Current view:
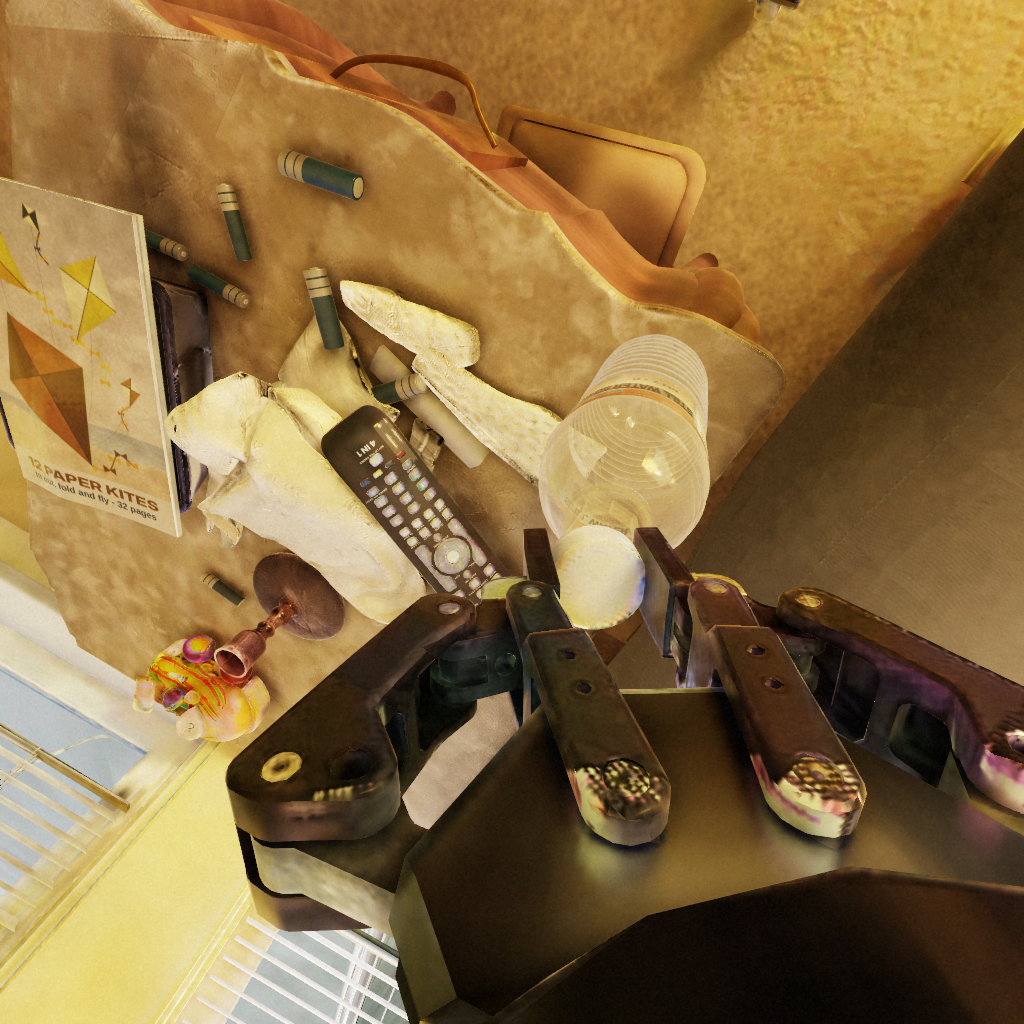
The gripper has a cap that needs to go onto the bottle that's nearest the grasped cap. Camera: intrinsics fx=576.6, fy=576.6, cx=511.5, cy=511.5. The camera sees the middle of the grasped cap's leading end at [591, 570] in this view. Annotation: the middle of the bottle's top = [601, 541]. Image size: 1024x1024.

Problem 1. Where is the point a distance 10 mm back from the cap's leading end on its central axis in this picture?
[597, 586]
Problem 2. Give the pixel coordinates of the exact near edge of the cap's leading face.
[602, 525]
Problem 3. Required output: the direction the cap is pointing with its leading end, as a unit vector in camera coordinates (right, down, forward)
[-0.04, -0.34, 0.94]
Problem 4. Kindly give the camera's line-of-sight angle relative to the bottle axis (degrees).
32°
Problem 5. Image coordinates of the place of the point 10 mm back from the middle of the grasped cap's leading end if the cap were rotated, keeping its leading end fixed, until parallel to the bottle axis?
[585, 589]
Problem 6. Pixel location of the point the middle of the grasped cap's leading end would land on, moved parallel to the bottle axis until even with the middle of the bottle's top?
[600, 541]
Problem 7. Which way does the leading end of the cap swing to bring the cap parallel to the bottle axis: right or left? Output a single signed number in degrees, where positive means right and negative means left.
17
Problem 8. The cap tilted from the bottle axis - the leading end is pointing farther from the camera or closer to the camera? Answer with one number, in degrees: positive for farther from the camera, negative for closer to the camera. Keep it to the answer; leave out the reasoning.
13
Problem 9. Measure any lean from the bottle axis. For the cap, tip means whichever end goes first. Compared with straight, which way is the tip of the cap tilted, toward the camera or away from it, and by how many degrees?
Away from the camera, 13°
